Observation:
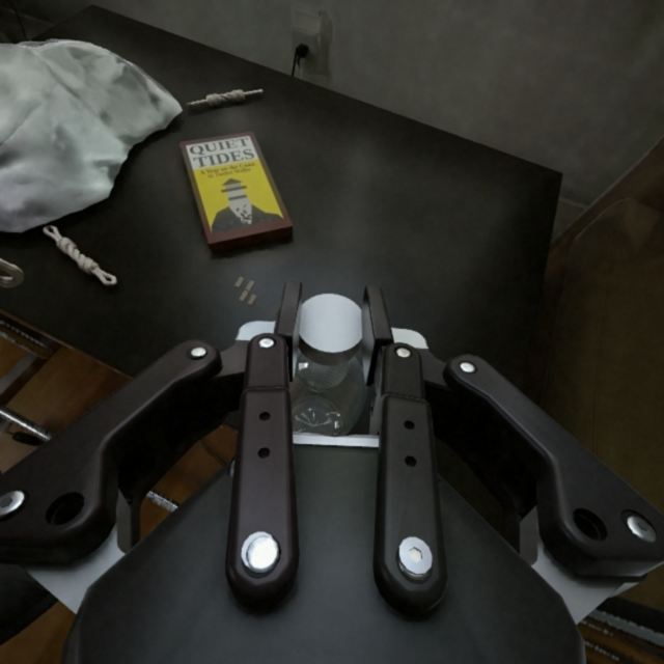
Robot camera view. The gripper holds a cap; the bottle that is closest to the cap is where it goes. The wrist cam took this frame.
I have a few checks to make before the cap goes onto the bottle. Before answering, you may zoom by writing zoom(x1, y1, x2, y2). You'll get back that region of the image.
zoom(270, 300, 390, 420)
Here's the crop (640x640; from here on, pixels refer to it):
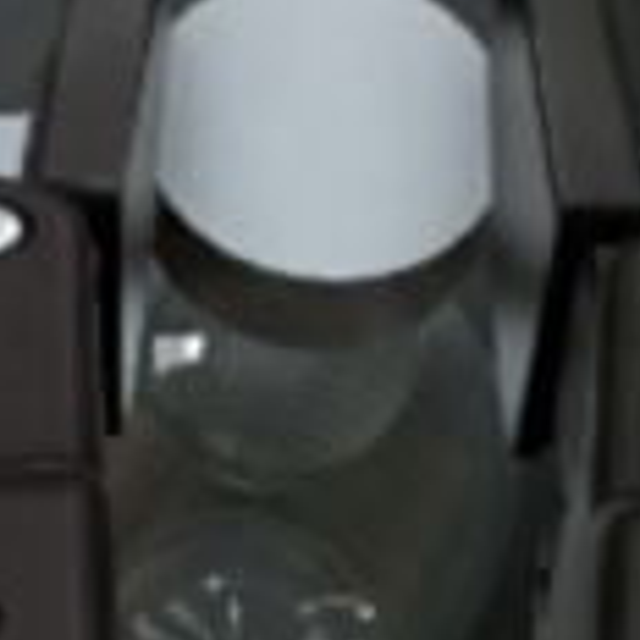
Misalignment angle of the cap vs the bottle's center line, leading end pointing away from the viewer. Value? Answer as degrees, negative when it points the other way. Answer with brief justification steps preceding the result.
If it were straight, the cap would be seen about 25° from end-on
It's seen about 32° from end-on
Its tail end leans 32 - 25 = 7° away from the viewer, so its leading end points toward the viewer
Answer: -7
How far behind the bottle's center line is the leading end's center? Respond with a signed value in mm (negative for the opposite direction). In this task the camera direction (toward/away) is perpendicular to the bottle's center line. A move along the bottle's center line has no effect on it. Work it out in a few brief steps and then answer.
Leading end at [312, 193], bottle at [290, 316]
Gap along the axis ≈ 17.2 mm
Pushed straight on, it lands at [300, 271]
Its miss has a component of 46.4 px away from the viewer
Scale that way ≈ 10.03 px/mm
Offset = 46.4 / 10.03 = 4.6 mm
Answer: 4.6
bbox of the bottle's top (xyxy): [153, 193, 425, 449]
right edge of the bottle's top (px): [426, 339]
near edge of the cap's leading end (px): [287, 348]
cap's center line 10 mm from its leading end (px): [323, 128]
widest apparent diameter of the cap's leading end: 348 px
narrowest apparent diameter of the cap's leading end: 295 px
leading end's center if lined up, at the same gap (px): [302, 242]
